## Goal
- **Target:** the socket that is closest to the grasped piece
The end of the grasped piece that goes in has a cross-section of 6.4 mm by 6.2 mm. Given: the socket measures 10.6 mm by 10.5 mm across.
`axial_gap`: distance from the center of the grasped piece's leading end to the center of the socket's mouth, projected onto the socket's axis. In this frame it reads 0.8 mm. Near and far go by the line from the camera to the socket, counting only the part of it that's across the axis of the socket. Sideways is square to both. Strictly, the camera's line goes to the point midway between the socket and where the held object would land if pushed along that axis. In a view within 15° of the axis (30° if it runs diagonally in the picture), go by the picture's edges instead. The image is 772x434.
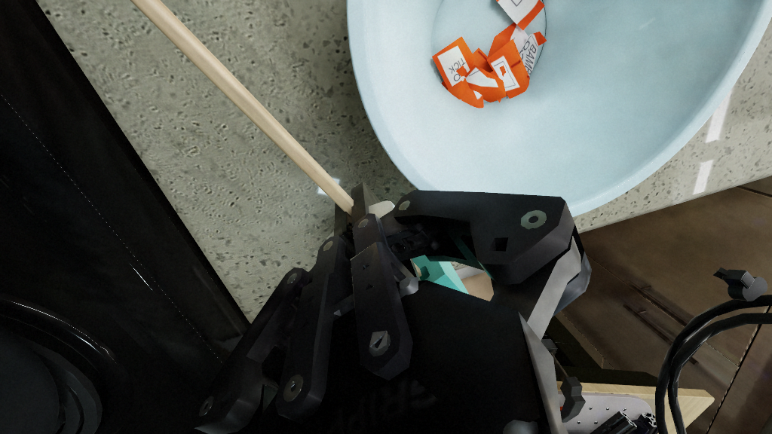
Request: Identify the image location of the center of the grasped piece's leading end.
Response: [416, 274]

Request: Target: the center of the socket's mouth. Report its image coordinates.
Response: [420, 275]

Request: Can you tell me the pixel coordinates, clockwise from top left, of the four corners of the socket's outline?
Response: [411, 275], [425, 265], [430, 275], [415, 286]

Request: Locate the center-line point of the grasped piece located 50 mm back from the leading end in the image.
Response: [365, 222]

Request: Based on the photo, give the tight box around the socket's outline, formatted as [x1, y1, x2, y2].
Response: [411, 265, 430, 286]

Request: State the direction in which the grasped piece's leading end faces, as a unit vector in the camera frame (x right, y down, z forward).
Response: [0.57, 0.63, 0.53]

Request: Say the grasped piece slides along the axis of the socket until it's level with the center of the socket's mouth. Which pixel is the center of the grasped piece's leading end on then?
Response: [417, 275]

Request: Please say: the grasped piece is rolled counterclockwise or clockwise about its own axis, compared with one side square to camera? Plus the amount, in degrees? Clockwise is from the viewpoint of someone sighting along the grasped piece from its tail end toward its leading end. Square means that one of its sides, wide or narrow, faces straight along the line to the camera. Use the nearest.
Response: Can't tell exactly from this view: probably between 28° clockwise and 6° counterclockwise. I'd look again from closer, or from another side.

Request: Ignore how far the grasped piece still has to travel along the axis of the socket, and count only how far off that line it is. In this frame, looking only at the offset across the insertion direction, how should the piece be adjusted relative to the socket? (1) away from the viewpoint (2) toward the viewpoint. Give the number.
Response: 2

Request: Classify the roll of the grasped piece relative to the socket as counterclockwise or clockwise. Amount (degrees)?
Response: Hard to tell from this view: somewhere between 11° clockwise and 23° counterclockwise. I'd look again from closer, or from another side.

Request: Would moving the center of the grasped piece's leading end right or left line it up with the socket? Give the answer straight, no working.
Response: Right

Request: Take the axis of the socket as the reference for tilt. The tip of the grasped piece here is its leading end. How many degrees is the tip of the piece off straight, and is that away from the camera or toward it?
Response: 6°, away from the camera

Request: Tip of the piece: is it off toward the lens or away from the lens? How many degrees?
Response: Away from the lens, 6°
